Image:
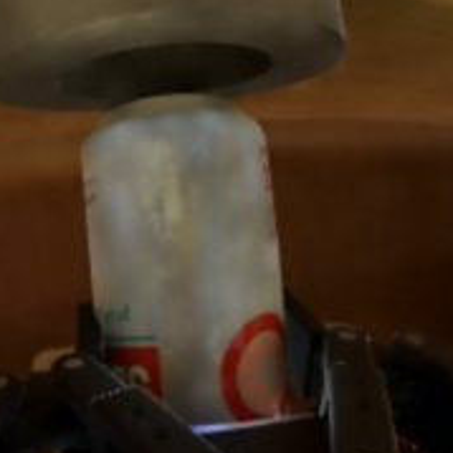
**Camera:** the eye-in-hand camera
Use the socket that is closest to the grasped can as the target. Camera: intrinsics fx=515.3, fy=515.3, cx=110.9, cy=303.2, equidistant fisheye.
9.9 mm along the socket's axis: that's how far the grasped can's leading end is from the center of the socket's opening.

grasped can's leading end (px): (169, 120)

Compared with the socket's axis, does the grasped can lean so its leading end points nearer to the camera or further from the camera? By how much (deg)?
10 degrees further

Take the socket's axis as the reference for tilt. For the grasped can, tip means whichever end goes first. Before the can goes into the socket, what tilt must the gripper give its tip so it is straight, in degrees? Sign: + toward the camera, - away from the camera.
+10°
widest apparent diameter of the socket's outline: 218 px
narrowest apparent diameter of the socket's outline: 52 px
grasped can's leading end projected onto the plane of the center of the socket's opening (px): (166, 90)
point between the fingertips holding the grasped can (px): (181, 317)

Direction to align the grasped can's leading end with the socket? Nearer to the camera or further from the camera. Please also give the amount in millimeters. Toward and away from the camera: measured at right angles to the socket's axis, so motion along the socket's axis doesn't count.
Unclear from this view: somewhere between 26 mm nearer and 12 mm nearer. A closer look or another angle would help.
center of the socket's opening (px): (165, 75)
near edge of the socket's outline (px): (161, 44)
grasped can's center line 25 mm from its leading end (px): (178, 195)
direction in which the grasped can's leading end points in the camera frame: [-0.09, -1.00, -0.01]
